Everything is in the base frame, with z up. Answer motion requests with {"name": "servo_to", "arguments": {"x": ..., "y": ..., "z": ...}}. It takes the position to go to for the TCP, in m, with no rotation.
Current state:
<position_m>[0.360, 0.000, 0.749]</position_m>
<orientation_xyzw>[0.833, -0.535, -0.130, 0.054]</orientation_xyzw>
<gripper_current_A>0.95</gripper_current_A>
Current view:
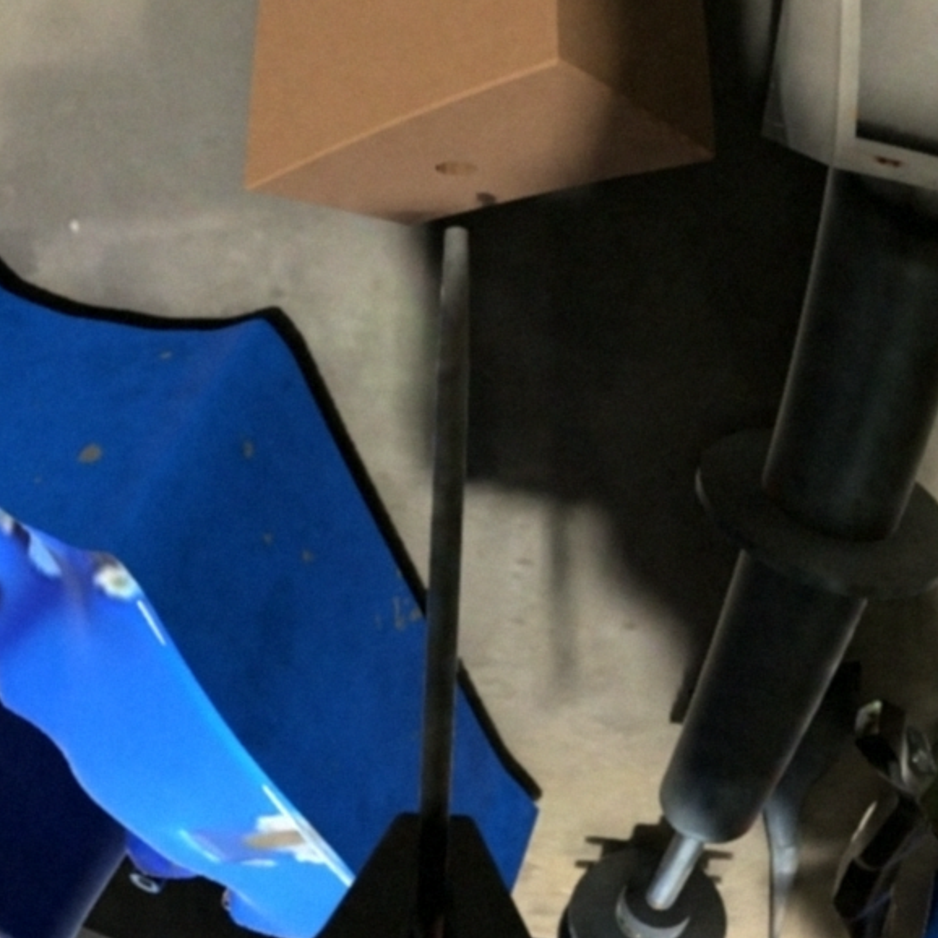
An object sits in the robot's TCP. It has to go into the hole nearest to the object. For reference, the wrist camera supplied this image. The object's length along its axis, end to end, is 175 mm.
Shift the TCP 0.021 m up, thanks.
{"name": "servo_to", "arguments": {"x": 0.360, "y": 0.000, "z": 0.770}}
